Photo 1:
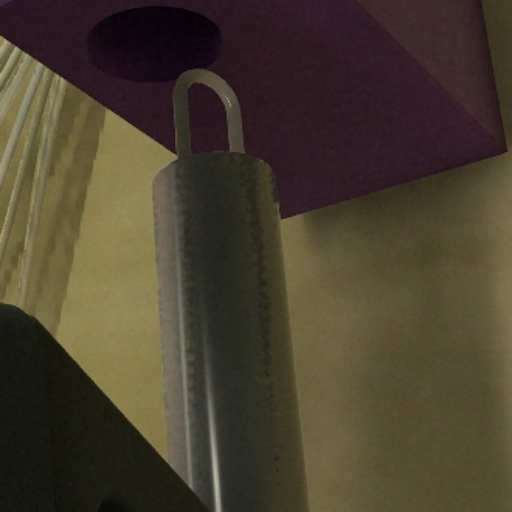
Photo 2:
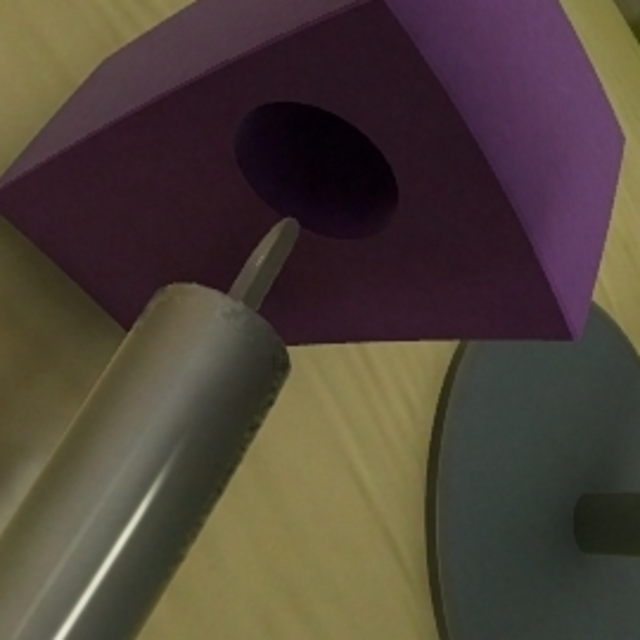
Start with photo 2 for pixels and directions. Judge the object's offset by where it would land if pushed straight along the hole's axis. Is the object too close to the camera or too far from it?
Too far
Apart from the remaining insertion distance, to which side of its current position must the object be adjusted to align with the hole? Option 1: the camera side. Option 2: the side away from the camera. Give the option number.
1
